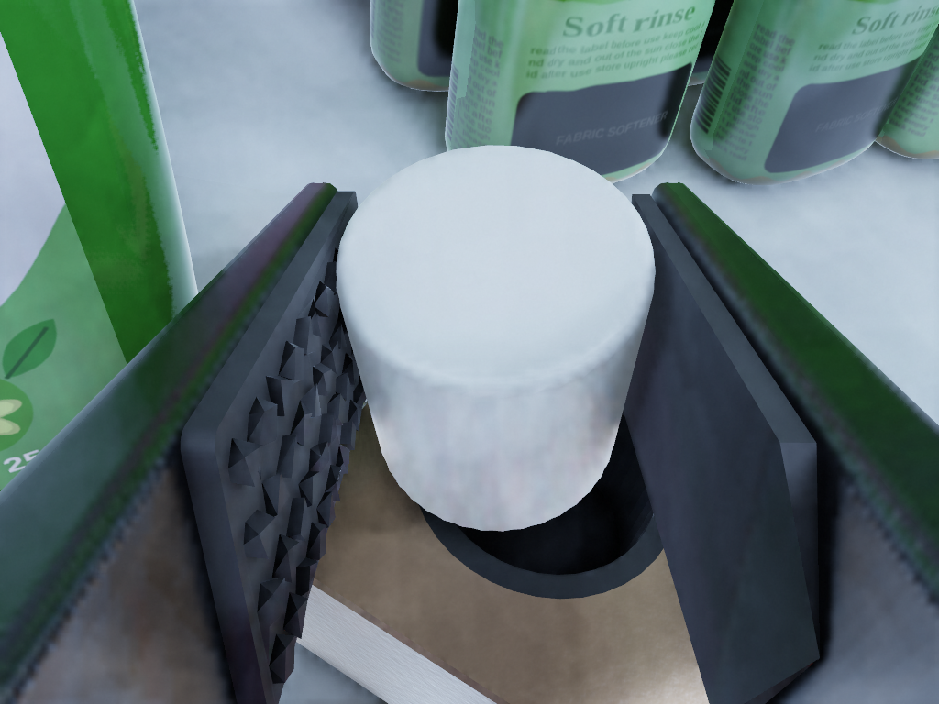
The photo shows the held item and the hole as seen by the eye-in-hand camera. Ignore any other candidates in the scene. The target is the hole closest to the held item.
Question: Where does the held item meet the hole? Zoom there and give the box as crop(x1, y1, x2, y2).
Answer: crop(160, 80, 710, 630)
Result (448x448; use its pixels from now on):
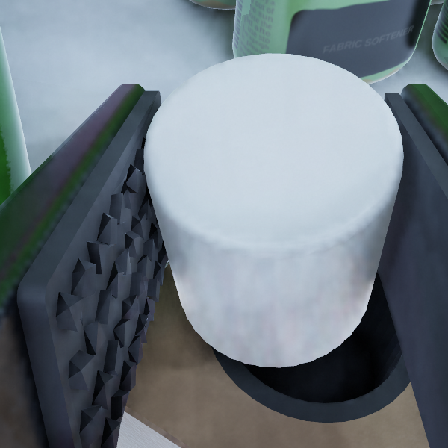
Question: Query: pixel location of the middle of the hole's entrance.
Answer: [314, 315]
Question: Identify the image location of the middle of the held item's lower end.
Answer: [274, 277]
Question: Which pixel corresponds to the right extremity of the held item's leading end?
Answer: [369, 301]
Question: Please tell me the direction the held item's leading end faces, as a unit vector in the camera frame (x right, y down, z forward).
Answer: [0.04, 0.55, 0.84]
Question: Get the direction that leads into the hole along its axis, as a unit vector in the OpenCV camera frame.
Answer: [-0.10, 0.64, 0.76]
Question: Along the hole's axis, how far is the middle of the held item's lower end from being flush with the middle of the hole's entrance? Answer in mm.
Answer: 11 mm
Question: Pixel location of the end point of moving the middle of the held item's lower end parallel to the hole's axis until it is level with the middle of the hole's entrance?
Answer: [265, 313]
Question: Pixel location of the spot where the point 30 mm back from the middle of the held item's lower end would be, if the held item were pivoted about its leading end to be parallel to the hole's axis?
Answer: [306, 138]
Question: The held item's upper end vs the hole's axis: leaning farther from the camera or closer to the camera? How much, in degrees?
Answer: Closer, 9.0°
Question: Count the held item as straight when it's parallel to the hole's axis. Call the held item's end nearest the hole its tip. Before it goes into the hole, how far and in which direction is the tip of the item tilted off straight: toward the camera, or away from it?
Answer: 9.0° away from the camera
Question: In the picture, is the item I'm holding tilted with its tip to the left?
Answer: No
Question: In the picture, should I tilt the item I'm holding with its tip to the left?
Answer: Yes
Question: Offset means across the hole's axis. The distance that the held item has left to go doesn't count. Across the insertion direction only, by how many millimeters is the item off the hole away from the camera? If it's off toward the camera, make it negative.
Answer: -3 mm
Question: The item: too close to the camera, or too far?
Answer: Too close
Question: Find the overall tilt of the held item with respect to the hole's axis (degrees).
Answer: 10.6°
